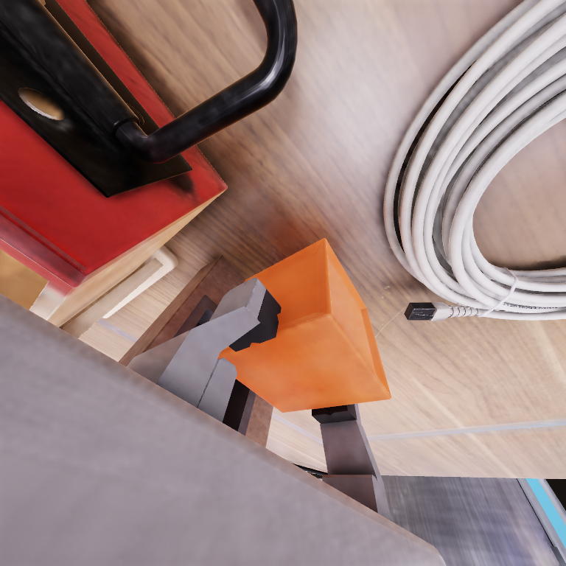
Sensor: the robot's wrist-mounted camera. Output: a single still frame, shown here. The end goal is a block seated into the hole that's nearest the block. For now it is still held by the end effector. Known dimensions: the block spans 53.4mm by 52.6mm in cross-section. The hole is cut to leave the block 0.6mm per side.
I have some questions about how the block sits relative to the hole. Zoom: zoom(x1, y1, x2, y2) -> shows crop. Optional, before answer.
zoom(80, 210, 390, 520)
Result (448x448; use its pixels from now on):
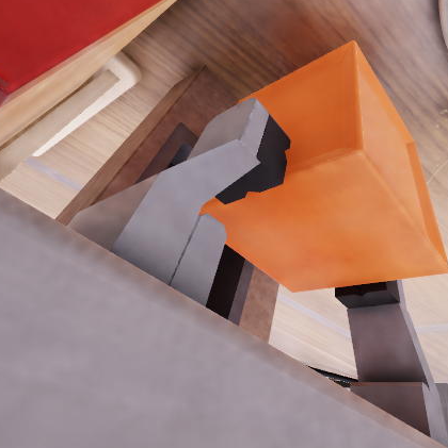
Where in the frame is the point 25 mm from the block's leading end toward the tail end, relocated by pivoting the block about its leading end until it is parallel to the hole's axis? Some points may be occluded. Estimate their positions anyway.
(316, 172)
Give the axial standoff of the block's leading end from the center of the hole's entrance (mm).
30.8
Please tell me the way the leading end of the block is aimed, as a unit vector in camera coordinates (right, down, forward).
[-0.81, 0.39, 0.43]
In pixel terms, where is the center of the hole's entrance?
(202, 229)
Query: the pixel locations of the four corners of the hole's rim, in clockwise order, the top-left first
(184, 140), (260, 208), (223, 333), (101, 266)
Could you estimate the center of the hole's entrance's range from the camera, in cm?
13.5 cm
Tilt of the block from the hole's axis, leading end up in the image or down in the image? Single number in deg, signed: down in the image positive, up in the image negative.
1
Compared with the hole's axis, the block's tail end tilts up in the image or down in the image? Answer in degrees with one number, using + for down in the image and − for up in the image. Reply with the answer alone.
-1
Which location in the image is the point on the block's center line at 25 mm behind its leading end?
(317, 171)
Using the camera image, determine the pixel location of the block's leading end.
(262, 189)
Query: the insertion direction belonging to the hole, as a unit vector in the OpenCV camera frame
[-0.81, 0.37, 0.46]
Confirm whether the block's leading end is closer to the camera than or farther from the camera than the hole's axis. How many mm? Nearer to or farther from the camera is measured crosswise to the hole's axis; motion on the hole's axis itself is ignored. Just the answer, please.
5.1 mm farther
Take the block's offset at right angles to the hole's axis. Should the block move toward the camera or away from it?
toward
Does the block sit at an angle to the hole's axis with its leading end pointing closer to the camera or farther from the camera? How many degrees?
1 degree closer
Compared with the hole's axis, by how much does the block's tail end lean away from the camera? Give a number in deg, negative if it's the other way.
1
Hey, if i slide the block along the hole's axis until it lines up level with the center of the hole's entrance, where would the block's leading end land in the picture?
(208, 206)
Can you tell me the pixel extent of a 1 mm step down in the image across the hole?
2.6
